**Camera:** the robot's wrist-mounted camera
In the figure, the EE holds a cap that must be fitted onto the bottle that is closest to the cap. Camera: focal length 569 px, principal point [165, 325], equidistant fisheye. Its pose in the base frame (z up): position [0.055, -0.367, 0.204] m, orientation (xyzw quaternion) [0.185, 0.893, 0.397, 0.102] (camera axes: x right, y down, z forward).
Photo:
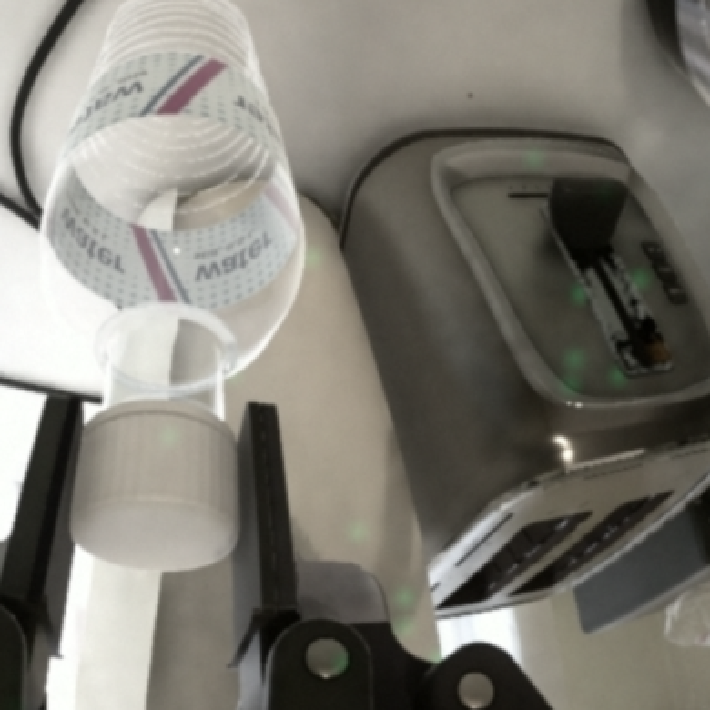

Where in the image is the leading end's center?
[158, 449]
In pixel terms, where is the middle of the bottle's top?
[161, 428]
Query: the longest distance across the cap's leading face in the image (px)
157 px
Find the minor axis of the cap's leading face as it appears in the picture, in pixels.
90 px
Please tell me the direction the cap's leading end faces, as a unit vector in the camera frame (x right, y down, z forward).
[0.03, -0.68, 0.73]
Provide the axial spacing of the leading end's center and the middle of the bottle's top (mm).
5 mm
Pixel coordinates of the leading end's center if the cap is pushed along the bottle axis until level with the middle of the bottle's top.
[159, 426]
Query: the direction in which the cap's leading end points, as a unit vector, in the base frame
[0.04, 0.09, -1.00]
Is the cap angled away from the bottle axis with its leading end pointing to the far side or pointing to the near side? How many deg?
far side, 6 degrees
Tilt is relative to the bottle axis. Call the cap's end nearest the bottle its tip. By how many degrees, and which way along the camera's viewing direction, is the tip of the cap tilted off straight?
6° away from the camera
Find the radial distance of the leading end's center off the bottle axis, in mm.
1 mm
